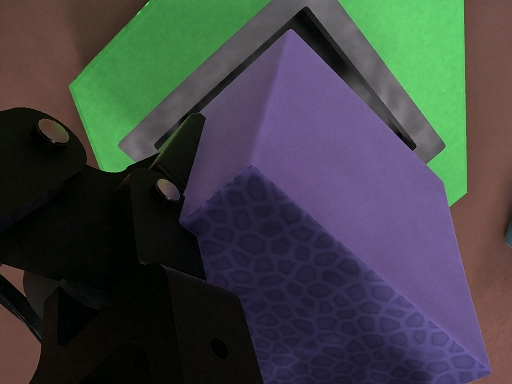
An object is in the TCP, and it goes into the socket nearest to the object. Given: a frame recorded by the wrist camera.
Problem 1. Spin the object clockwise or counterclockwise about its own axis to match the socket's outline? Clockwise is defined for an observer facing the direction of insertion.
clockwise

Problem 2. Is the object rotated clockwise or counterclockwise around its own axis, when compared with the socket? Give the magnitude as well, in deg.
counterclockwise, 5.5°

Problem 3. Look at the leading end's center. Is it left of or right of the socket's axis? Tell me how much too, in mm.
left, 6 mm

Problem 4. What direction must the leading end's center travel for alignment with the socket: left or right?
right

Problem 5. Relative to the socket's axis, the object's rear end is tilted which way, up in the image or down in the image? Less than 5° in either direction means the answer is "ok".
down

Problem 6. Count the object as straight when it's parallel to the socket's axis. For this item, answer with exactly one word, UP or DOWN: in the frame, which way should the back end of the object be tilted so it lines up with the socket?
UP
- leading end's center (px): [288, 173]
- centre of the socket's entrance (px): [291, 146]
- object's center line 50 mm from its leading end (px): [265, 310]
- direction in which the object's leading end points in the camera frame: [0.15, -0.59, 0.79]
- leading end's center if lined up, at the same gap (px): [309, 172]
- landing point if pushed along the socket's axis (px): [273, 146]
